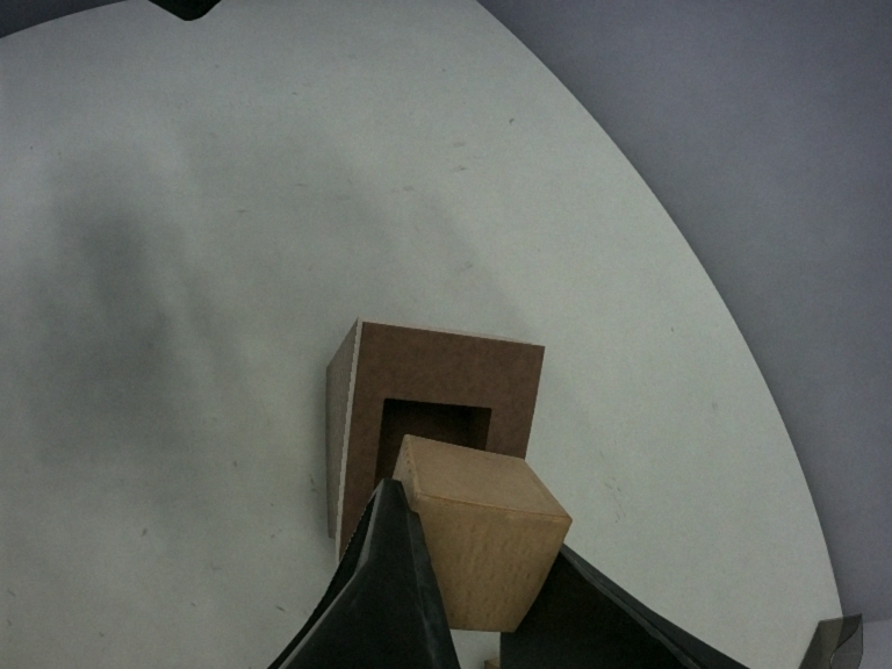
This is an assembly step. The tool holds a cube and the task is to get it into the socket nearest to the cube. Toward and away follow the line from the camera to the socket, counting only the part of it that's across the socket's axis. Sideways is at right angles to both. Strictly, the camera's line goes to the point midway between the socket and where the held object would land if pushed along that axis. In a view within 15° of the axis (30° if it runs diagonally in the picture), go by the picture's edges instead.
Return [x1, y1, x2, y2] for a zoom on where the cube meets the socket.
[260, 320, 530, 590]
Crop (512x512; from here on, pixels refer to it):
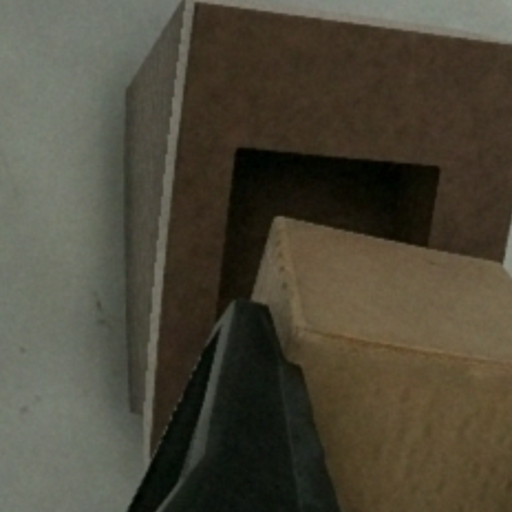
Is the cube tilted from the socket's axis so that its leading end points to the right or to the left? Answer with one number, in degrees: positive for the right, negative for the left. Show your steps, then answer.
Leading end at (358, 342)
30 mm back along its center line: (406, 485)
If it were straight, that would be at (433, 472)
The difference has a component of 29.7 px to the left
At about 10.27 px/mm, that's 29.7 / 10.27 = 2.9 mm
Its rear end leans asin(2.9 / 30) = 6° that way, so its leading end points to the right
Answer: 6
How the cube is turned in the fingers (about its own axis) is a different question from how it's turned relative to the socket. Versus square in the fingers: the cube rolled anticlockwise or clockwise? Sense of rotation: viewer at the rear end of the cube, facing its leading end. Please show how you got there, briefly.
Across its leading end, its midline runs from (244, 319) to (466, 360)
Square in the fingers, that would run from (248, 306) to (460, 372)
So it's rolled about 8° anticlockwise
Answer: Anticlockwise
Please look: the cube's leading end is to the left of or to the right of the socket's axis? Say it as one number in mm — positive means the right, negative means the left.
-2.2
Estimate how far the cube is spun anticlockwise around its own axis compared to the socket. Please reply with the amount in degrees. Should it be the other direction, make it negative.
-7
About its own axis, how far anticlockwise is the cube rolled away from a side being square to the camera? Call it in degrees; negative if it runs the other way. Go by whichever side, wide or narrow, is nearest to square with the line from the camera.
-32
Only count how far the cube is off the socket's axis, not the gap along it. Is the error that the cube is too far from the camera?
Yes
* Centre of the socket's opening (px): (327, 256)
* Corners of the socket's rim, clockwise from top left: (235, 146), (441, 166), (408, 349), (212, 341)
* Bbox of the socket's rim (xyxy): [212, 146, 441, 349]
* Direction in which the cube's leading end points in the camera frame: [-0.15, -0.12, 0.98]
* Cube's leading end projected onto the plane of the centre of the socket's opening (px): (323, 278)
